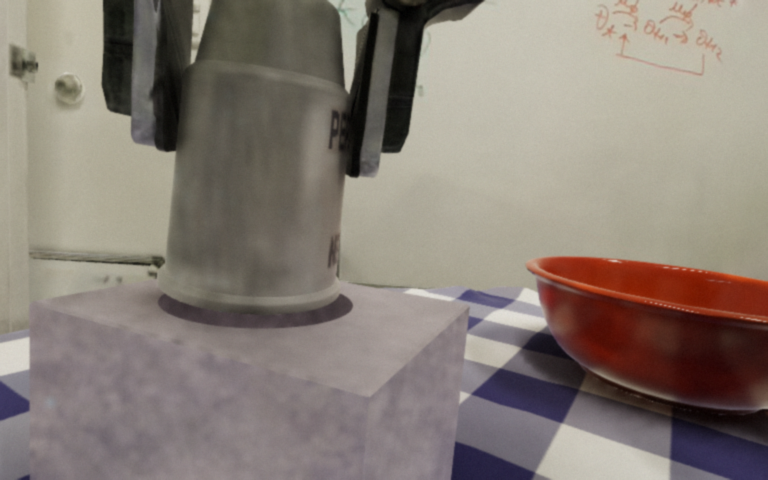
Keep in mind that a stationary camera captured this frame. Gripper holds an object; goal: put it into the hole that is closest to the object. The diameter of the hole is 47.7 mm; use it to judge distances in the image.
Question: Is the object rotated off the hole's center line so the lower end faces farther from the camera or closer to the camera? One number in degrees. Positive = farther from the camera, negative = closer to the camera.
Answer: 5
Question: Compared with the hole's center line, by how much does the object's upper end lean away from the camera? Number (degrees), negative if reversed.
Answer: -5
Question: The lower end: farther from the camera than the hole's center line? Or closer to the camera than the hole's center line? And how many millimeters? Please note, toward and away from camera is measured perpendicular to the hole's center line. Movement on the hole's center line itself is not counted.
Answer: 3.5 mm farther
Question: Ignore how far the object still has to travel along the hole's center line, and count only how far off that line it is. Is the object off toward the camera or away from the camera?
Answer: away from the camera
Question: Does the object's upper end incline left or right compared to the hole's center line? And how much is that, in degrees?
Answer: 2° right
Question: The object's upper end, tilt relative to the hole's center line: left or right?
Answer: right
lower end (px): (253, 283)
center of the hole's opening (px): (260, 299)
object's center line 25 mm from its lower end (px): (262, 189)
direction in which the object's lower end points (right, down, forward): [-0.14, 0.97, 0.19]
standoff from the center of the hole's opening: 3.3 mm
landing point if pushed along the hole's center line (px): (252, 295)
